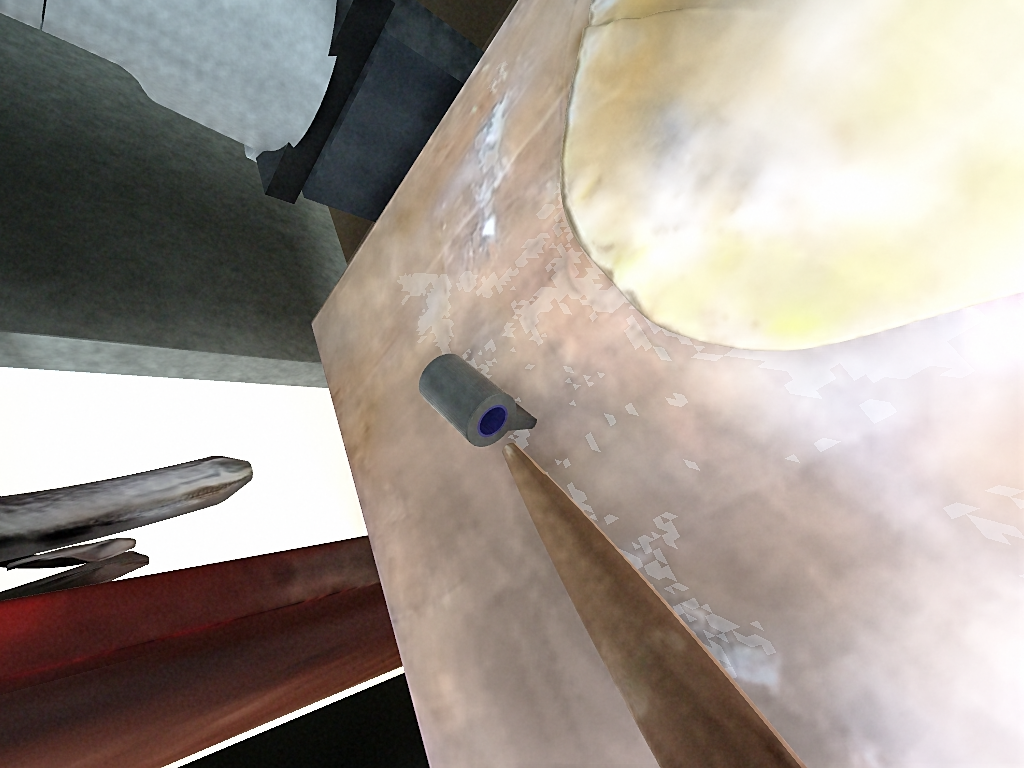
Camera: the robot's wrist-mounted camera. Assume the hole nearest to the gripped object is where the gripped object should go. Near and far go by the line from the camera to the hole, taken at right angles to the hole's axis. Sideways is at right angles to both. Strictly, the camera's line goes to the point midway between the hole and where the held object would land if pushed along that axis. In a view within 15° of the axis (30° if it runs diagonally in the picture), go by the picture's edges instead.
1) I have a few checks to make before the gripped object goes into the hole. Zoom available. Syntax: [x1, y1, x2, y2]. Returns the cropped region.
[450, 380, 590, 520]
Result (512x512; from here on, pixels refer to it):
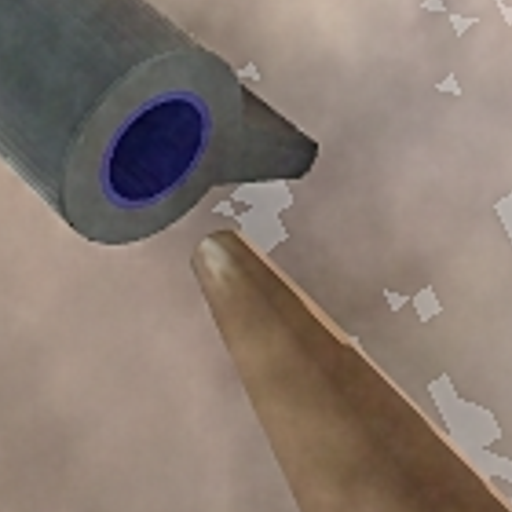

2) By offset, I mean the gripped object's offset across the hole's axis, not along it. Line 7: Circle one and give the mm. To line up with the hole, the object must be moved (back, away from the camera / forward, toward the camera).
Forward, toward the camera, 2 mm

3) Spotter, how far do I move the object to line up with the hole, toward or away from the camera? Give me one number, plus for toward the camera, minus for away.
+2 mm

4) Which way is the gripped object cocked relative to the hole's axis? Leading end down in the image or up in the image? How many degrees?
11° up

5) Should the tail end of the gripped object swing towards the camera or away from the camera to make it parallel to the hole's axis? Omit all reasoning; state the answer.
away

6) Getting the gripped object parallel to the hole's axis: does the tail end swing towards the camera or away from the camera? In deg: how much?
5° away

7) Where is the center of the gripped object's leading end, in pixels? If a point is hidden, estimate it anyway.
(214, 245)

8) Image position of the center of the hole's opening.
(156, 150)

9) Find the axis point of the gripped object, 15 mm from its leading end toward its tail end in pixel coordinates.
(282, 345)

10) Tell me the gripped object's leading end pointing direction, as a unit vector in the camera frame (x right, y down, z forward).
[-0.45, -0.55, 0.70]

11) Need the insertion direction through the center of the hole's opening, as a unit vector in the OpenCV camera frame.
[-0.62, -0.47, 0.63]

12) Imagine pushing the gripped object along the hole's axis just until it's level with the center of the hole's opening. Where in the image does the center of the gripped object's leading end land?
(144, 183)

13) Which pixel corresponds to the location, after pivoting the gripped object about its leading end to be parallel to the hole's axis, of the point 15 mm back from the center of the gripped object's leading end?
(308, 329)
